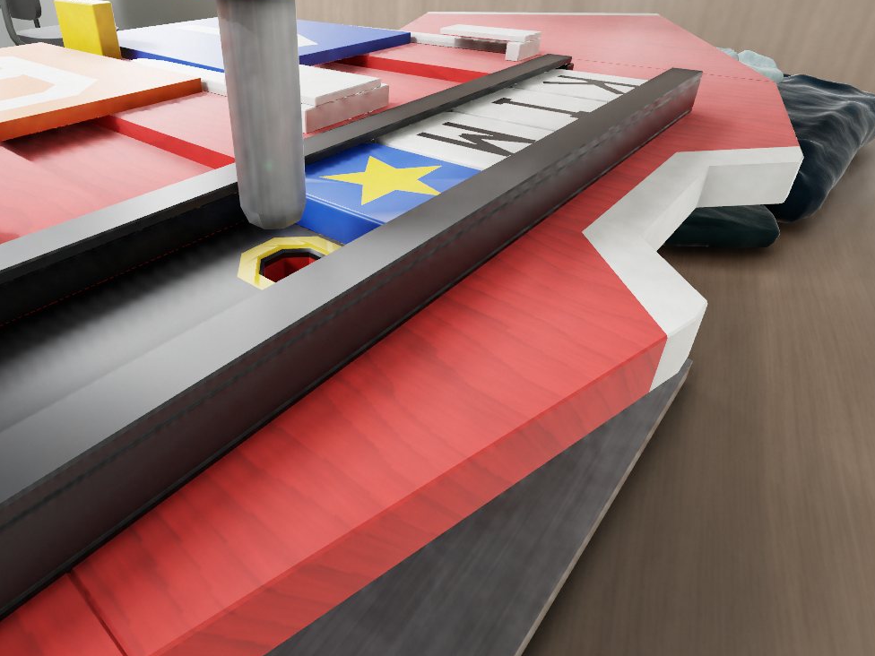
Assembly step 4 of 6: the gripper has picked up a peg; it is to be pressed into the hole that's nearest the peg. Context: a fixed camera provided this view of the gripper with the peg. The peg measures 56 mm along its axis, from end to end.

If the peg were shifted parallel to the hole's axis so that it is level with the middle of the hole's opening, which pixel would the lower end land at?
(280,283)

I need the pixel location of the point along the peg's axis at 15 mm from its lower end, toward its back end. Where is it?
(266,114)

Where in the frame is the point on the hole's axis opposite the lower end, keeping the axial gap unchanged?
(292,200)

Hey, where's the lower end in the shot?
(275,218)

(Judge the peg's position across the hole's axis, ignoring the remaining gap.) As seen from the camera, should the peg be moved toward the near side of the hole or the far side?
far

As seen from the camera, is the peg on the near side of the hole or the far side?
near

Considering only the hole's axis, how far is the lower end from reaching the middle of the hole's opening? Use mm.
11.0 mm

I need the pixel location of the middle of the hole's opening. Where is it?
(295,262)

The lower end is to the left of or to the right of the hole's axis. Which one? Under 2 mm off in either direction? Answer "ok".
Left

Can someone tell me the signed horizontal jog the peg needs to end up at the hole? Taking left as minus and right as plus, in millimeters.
+2.6 mm

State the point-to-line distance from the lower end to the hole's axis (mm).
6.5 mm
